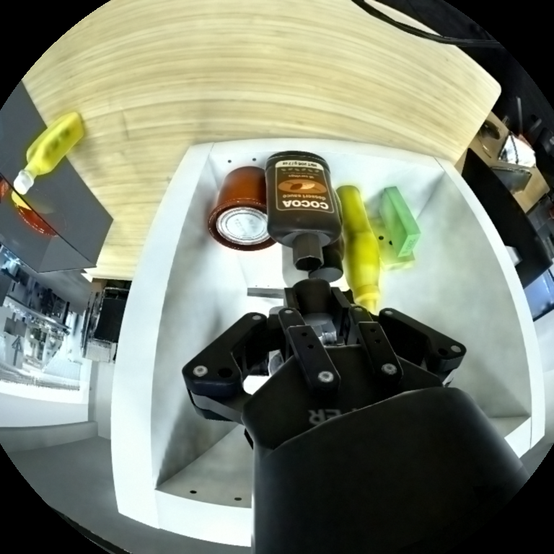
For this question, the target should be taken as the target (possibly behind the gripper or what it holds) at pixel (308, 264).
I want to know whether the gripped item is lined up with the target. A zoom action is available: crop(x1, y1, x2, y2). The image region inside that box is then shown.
crop(250, 230, 350, 330)
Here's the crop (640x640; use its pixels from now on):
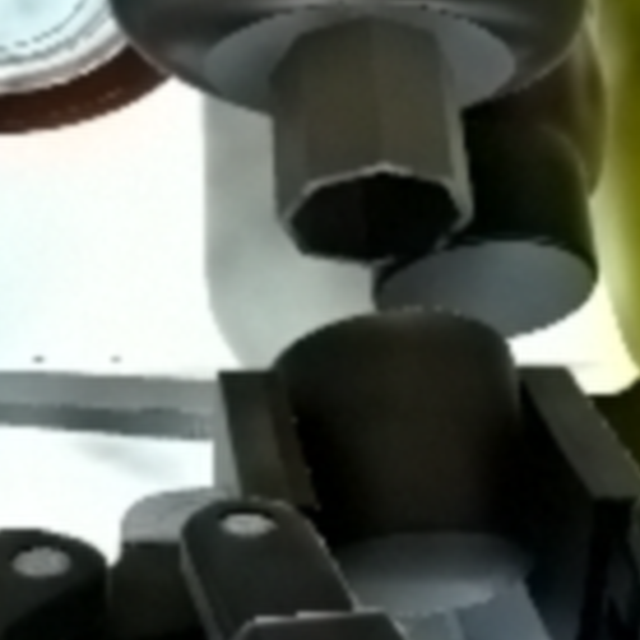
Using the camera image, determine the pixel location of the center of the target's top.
(375, 219)
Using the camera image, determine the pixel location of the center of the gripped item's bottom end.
(389, 372)
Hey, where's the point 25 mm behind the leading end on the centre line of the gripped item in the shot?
(408, 566)
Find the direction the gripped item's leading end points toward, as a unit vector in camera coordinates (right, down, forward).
[-0.02, -0.85, 0.52]
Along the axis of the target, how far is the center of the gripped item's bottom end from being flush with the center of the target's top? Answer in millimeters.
21.4 mm
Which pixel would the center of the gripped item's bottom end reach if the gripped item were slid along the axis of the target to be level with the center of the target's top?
(376, 219)
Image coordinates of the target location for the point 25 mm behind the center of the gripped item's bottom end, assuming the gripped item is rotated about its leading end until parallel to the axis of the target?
(404, 571)
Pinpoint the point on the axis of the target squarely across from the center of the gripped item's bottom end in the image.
(388, 372)
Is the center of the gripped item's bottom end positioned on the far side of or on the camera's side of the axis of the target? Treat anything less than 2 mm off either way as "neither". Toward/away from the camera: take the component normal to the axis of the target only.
neither
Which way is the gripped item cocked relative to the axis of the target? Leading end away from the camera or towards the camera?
Away
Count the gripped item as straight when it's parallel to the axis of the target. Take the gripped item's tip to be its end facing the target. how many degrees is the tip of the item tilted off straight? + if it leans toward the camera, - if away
-3°
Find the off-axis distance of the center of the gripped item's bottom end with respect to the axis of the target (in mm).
0.1 mm
